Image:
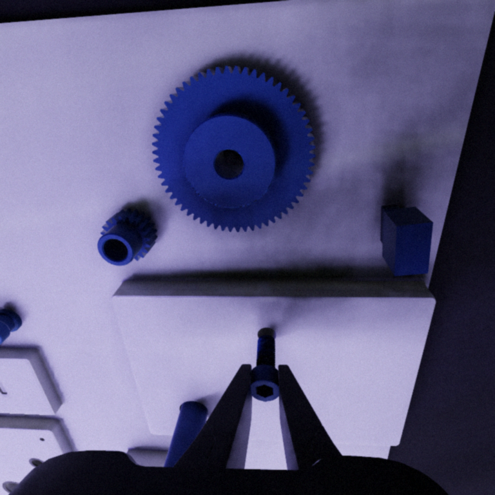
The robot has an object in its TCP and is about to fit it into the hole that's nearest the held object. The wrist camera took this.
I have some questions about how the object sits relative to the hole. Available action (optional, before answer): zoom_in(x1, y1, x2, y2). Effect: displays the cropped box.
zoom_in(200, 310, 300, 410)
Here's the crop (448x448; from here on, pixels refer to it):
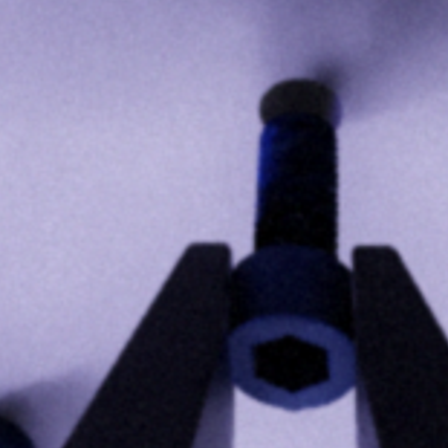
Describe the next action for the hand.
It's lined up and straight, so push it straight in.
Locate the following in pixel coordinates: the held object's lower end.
(298, 137)
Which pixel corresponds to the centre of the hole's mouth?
(300, 112)
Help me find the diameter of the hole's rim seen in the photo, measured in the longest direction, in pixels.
83
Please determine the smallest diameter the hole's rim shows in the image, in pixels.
63
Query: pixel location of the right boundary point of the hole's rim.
(342, 114)
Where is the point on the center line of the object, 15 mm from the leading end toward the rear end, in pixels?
(294, 246)
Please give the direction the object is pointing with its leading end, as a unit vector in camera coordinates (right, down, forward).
[0.08, -0.46, 0.89]
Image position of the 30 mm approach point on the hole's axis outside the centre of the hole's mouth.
(291, 340)
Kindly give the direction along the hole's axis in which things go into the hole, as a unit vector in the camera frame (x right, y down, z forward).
[0.08, -0.45, 0.89]
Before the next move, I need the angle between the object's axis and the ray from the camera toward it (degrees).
43
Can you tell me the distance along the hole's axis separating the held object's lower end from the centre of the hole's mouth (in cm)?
0.4
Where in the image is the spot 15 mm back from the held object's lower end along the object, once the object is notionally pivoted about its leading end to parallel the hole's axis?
(293, 245)
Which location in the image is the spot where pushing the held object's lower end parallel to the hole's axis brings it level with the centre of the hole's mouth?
(299, 112)
